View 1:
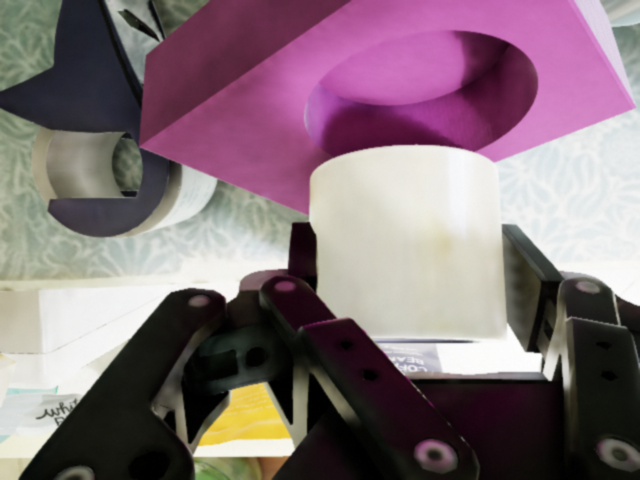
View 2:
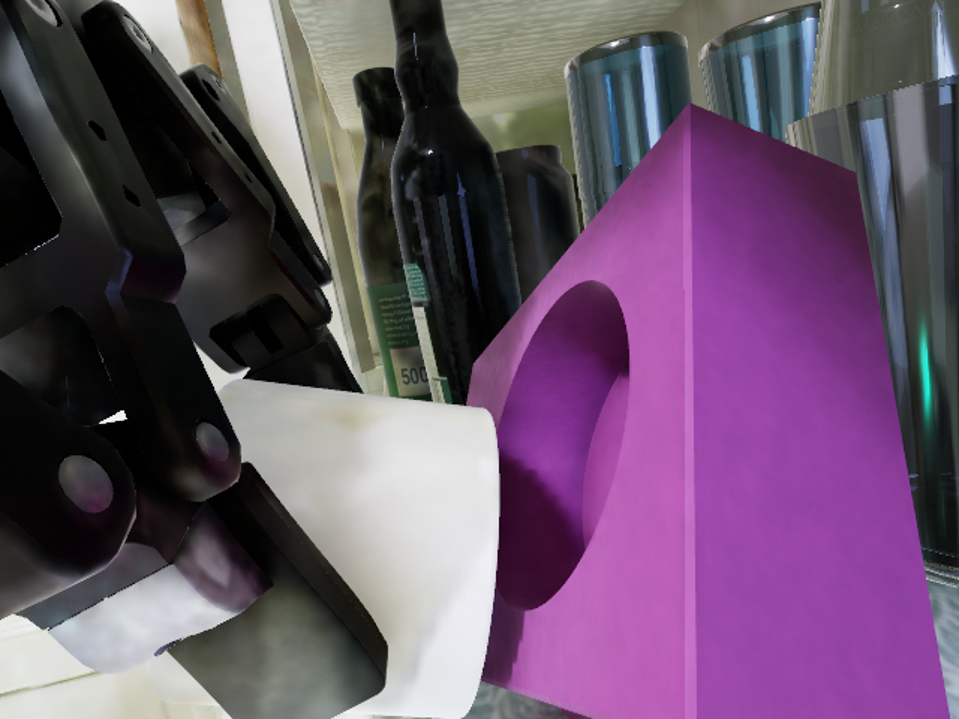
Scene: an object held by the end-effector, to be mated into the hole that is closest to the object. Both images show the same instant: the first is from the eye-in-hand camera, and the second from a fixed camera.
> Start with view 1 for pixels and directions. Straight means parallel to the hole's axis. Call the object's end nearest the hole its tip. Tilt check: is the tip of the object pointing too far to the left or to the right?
right
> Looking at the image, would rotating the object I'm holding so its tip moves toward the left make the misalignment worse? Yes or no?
No
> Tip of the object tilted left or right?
Right
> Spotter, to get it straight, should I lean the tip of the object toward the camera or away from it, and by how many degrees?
Away from the camera, 8.5°
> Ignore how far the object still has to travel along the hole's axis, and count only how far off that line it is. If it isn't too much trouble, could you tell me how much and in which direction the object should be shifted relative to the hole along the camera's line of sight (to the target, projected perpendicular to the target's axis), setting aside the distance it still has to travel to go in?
26.8 mm toward the camera
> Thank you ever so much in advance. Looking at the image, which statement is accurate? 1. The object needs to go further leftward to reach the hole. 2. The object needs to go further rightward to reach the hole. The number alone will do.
2
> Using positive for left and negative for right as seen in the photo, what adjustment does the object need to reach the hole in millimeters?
-6.9 mm
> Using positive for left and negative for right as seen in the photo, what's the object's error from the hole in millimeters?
+6.9 mm
